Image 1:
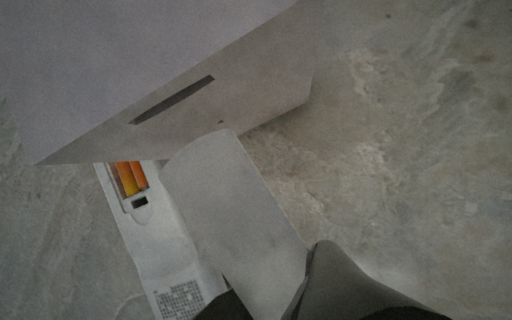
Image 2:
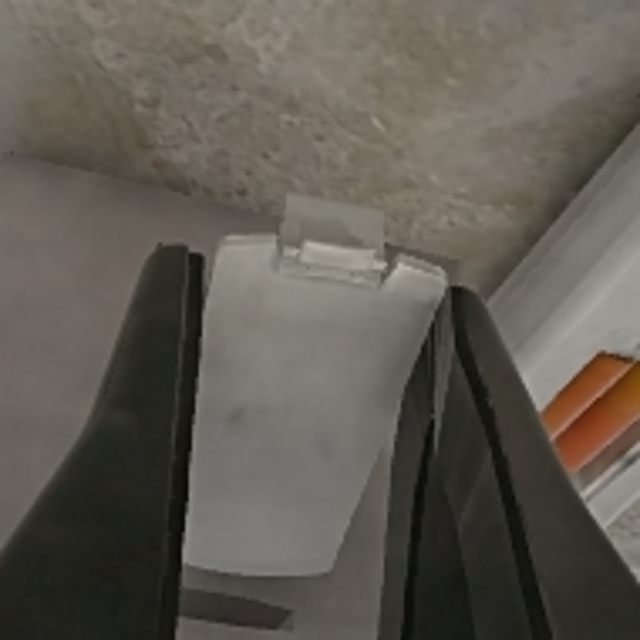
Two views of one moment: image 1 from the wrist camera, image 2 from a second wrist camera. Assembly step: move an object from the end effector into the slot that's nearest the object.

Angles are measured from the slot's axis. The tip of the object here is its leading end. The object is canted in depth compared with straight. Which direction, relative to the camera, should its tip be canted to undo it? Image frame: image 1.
Away from the camera
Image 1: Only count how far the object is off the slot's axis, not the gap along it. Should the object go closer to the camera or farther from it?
Closer
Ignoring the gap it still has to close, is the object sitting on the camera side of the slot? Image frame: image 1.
No
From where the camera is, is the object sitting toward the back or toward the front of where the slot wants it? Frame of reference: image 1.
back
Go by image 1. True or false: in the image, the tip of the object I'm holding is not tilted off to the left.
False
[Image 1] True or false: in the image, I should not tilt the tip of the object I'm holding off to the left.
True
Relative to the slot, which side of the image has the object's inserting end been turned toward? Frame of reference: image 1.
Left
